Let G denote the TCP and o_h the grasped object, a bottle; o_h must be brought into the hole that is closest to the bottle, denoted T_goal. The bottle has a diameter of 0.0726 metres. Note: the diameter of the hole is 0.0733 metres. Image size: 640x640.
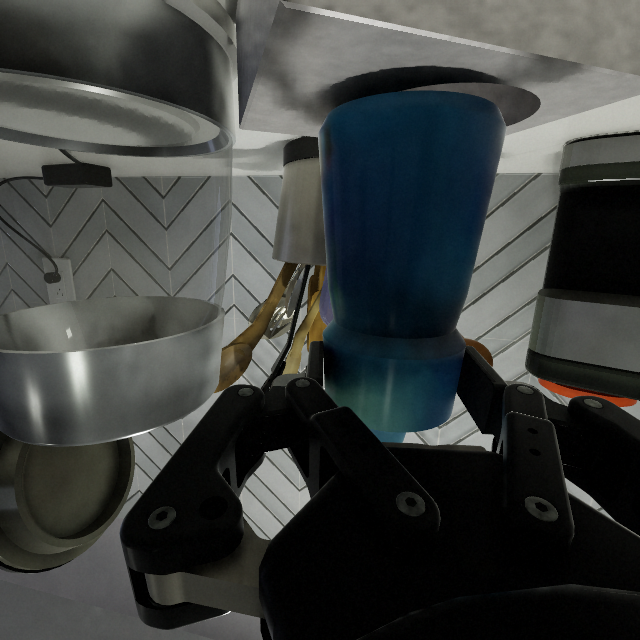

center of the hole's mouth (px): (442, 116)
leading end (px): (408, 121)
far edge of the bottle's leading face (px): (409, 141)
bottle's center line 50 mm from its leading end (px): (398, 248)
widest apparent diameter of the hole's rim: 183 px
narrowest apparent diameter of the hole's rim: 53 px
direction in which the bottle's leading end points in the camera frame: [0.02, -0.97, -0.25]
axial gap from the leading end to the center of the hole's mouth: 5.7 mm
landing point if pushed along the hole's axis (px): (409, 105)
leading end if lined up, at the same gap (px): (440, 130)
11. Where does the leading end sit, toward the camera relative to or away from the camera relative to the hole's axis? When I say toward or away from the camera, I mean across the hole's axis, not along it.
toward
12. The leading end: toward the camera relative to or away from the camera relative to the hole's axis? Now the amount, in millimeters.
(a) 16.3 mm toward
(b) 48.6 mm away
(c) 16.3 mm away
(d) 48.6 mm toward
a
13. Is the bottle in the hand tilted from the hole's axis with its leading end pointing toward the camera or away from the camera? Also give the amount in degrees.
0°
